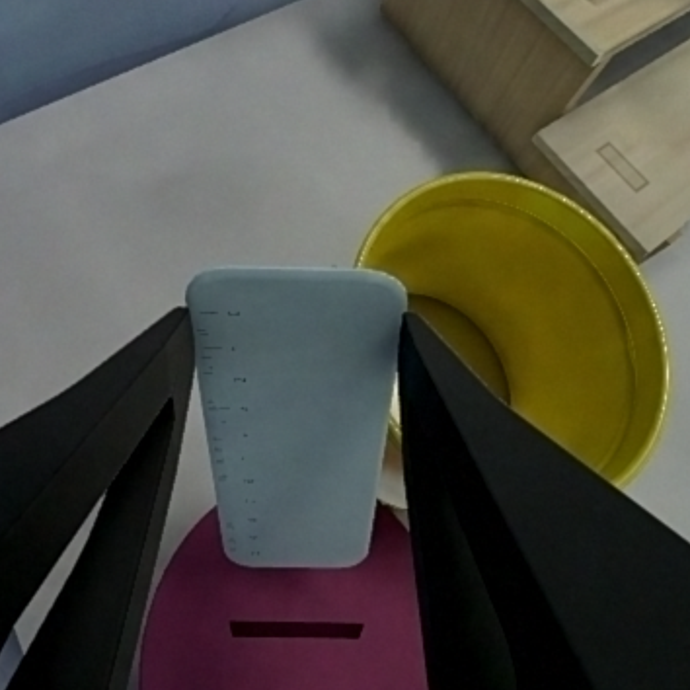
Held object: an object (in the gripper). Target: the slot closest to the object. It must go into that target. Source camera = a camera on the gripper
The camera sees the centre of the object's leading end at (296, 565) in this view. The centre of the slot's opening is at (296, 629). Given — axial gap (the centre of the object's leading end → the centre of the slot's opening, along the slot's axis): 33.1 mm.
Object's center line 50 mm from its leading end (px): (296, 477)
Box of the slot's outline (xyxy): [227, 620, 363, 639]
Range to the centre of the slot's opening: 24.1 cm
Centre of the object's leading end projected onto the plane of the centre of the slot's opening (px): (297, 617)
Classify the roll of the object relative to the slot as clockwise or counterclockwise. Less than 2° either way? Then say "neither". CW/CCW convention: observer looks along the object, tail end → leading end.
neither
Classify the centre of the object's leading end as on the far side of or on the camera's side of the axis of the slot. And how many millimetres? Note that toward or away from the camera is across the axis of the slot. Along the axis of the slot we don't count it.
Far side, 3 mm
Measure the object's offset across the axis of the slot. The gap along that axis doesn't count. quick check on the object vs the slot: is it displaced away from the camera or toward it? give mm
away from the camera, 3 mm
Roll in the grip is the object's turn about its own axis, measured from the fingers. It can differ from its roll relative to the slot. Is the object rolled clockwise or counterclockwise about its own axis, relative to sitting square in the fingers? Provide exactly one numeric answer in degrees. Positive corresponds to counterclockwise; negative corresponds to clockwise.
+1
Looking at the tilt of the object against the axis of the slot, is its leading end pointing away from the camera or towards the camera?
Away
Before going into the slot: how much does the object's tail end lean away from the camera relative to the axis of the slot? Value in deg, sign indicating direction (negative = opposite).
-3
